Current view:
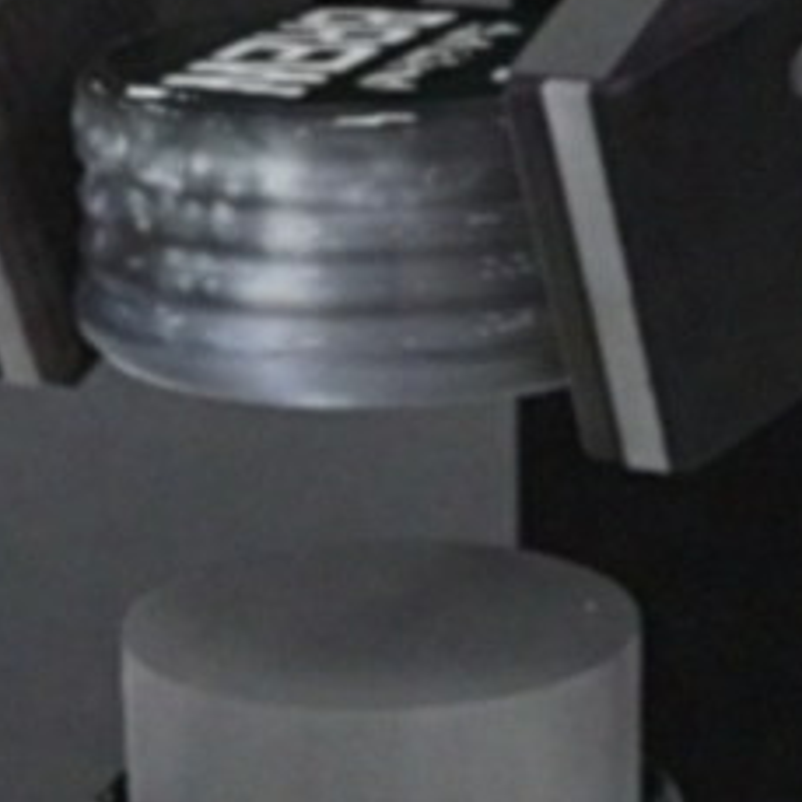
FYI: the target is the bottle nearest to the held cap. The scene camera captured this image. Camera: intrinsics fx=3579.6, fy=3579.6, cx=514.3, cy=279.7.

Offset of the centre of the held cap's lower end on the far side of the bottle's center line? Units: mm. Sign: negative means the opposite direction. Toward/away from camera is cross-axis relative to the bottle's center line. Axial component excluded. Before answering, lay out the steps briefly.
Leading end at (383, 329), bottle at (380, 619)
Gap along the axis ≈ 20.0 mm
Pushed straight on, it lands at (390, 630)
Its miss has a component of 11.6 px nearer to the camera
Scale that way ≈ 5.12 px/mm
Offset = 11.6 / 5.12 = 2.3 mm
So: -2.3

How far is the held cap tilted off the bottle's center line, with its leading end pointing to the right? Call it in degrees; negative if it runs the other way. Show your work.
Leading end at (383, 329)
10 mm back along its center line: (379, 174)
If it were straight, that would be at (380, 174)
The difference has a component of 0.7 px to the left
At about 16.03 px/mm, that's 0.7 / 16.03 = 0.0 mm
Its rear end leans asin(0.0 / 10) = 0° that way
So: 0

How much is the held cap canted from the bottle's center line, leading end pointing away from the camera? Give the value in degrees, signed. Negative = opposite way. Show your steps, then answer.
If it were straight, the held cap would be seen about 75° from end-on
It's seen about 75° from end-on
Its rear end leans 75 - 75 = 0°
So: 0

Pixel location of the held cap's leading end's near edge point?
(386, 414)

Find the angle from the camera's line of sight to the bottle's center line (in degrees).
71

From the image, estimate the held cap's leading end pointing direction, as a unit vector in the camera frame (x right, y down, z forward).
[0.02, 0.97, 0.25]
